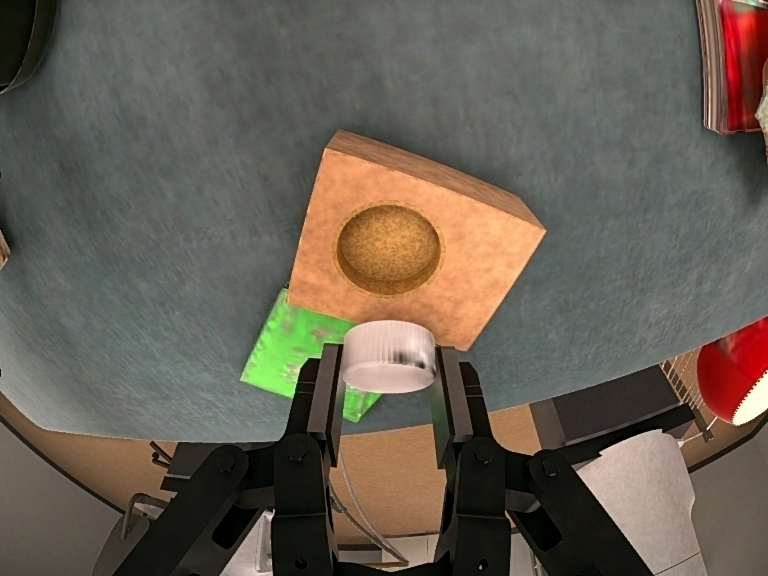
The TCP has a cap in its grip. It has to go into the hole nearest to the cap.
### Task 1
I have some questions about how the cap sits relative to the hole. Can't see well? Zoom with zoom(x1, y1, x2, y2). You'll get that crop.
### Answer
zoom(250, 170, 520, 440)
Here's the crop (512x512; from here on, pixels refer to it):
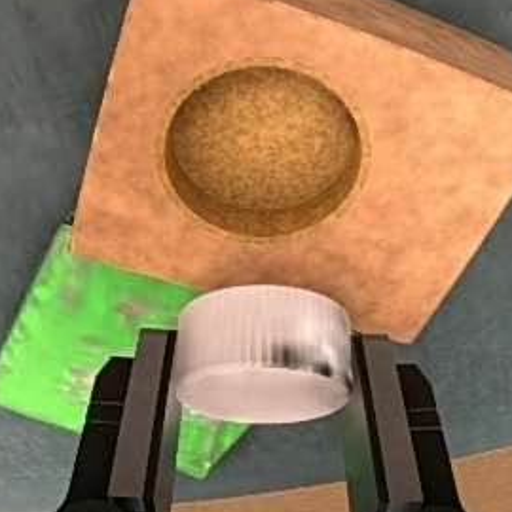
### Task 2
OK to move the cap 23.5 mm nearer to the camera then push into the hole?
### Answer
No. Swing the cap's rear end 20° nearer to the camera, pivoting on its leading end. Then make that move, and push it straight in.
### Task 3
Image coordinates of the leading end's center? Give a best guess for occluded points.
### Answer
(264, 319)
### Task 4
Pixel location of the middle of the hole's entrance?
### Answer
(262, 158)
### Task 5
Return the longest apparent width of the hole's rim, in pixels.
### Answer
198 px
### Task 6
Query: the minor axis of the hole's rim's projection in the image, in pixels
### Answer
170 px
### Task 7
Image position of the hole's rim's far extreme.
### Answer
(262, 237)
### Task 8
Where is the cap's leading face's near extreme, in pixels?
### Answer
(264, 278)
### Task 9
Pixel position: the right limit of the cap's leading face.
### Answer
(348, 319)
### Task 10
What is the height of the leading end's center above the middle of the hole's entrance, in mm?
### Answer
19.2 mm
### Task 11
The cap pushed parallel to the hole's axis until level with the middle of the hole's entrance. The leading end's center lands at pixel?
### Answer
(264, 254)
